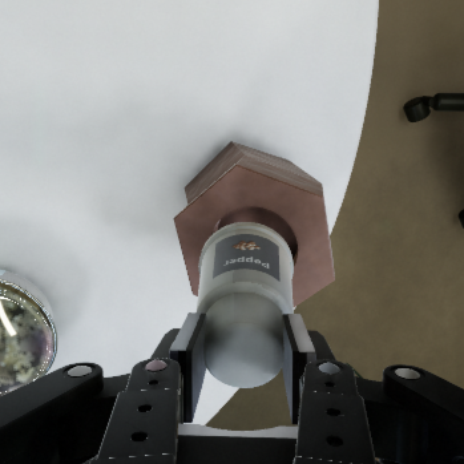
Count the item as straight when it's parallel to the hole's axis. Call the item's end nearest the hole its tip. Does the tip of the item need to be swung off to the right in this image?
Yes.
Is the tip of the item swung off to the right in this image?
No.
